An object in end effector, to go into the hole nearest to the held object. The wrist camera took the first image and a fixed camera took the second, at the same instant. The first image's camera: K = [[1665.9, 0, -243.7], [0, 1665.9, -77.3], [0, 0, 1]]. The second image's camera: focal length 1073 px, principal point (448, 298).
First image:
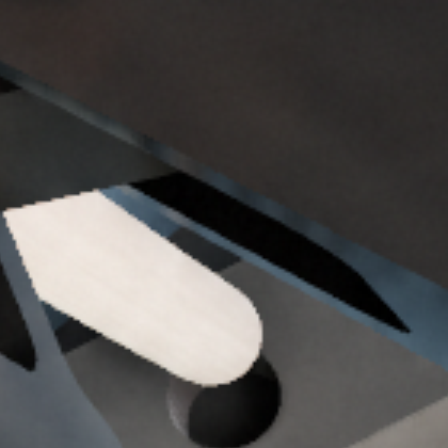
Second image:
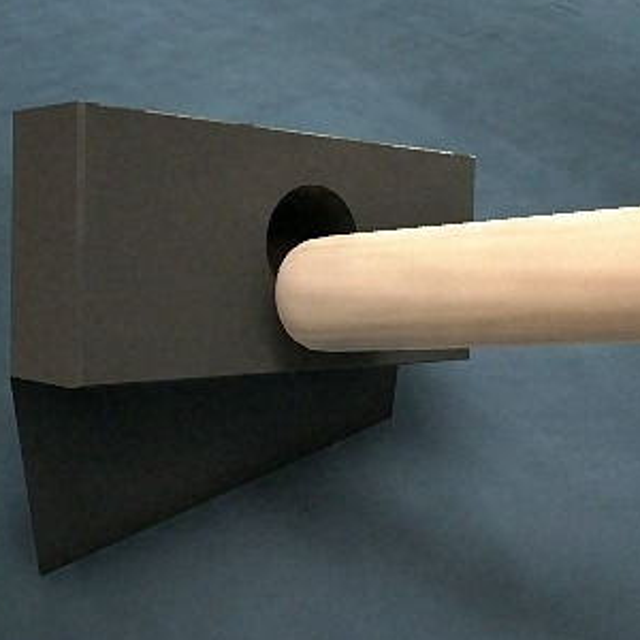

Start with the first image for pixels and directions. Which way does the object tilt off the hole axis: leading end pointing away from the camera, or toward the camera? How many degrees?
away, 5 degrees
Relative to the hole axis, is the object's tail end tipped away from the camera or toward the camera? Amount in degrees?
toward, 5 degrees
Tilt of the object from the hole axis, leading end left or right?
right
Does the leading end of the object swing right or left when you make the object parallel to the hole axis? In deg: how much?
left, 10 degrees
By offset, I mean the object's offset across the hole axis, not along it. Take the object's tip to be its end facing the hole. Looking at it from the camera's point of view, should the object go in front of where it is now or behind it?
front
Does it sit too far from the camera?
Yes.
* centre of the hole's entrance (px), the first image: (223, 394)
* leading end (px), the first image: (216, 337)
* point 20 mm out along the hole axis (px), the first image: (188, 339)
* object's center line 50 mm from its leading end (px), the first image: (78, 239)
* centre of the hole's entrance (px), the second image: (313, 243)
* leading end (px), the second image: (305, 295)
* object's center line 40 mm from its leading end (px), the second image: (583, 277)
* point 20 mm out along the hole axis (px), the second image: (421, 244)
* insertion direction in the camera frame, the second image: [-0.74, -0.04, 0.67]
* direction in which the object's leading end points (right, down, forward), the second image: [-0.84, 0.05, 0.54]
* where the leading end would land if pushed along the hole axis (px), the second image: (293, 294)
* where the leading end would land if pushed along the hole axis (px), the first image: (220, 344)
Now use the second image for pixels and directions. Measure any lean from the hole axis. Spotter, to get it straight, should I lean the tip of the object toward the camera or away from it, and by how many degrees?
Away from the camera, 9°
